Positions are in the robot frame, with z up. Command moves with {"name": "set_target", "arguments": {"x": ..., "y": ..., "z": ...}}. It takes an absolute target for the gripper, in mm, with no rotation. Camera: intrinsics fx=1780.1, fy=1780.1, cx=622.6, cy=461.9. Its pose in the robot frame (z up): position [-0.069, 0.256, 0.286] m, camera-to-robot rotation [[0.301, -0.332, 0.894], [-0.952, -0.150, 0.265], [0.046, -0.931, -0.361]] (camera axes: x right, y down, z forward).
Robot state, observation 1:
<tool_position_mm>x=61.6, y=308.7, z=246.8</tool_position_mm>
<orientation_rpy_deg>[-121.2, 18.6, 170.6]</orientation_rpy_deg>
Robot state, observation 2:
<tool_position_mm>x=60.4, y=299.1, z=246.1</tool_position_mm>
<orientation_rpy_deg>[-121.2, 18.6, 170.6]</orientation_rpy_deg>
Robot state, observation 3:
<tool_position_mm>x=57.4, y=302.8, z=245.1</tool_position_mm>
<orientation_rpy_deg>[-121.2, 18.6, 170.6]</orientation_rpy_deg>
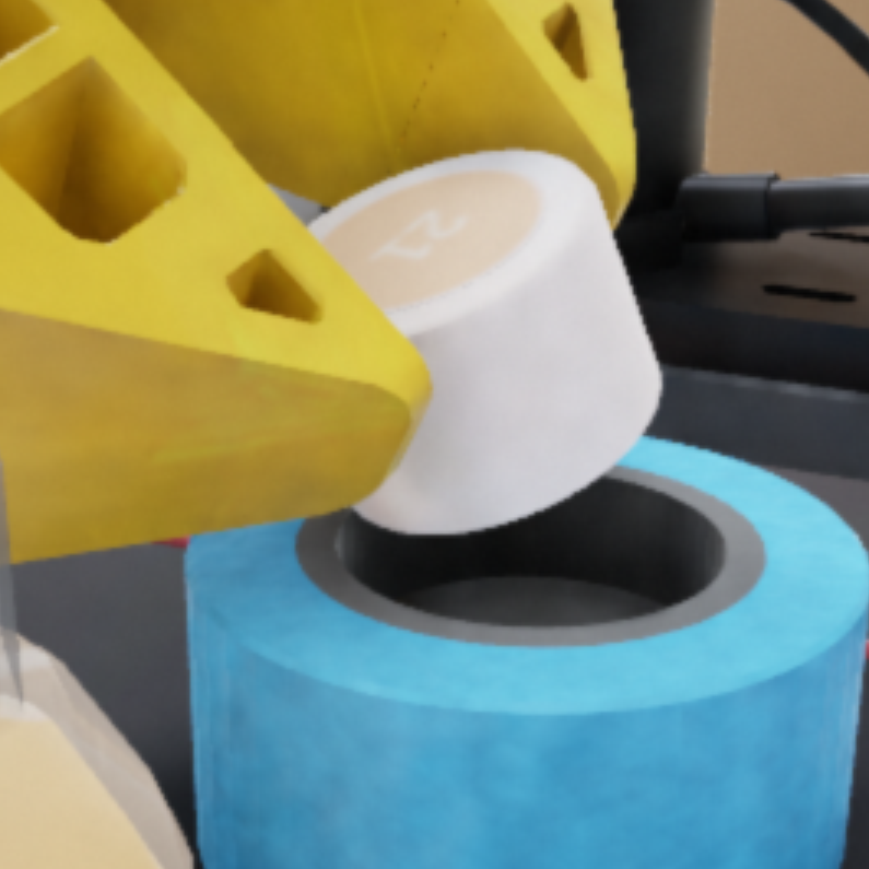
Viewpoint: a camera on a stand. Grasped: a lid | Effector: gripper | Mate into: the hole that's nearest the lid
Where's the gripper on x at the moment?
57.4 mm
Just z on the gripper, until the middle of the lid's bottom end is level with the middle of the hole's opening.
{"name": "set_target", "arguments": {"x": 57.4, "y": 302.8, "z": 234.5}}
